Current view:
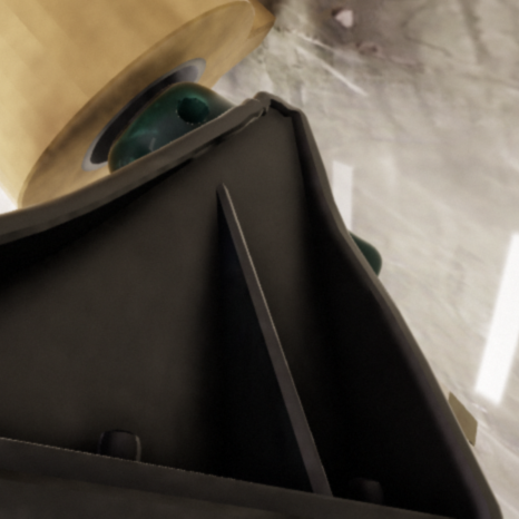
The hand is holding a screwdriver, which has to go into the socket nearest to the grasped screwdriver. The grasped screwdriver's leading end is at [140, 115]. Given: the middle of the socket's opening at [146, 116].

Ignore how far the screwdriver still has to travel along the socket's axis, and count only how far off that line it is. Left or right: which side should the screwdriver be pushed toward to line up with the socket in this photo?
right
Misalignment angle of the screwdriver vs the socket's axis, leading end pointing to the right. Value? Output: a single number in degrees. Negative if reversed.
-4.3
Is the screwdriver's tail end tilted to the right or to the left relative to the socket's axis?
right
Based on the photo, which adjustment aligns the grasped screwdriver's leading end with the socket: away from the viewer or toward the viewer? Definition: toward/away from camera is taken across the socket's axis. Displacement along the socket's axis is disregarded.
away
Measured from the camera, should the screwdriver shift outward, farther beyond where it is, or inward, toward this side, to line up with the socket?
Outward
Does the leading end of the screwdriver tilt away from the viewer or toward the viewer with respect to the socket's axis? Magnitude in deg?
5.0° toward
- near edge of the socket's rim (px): [133, 101]
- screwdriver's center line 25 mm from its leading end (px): [219, 191]
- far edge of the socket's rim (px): [155, 127]
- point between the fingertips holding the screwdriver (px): [194, 144]
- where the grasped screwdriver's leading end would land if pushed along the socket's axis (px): [132, 106]
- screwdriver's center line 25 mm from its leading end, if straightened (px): [213, 197]
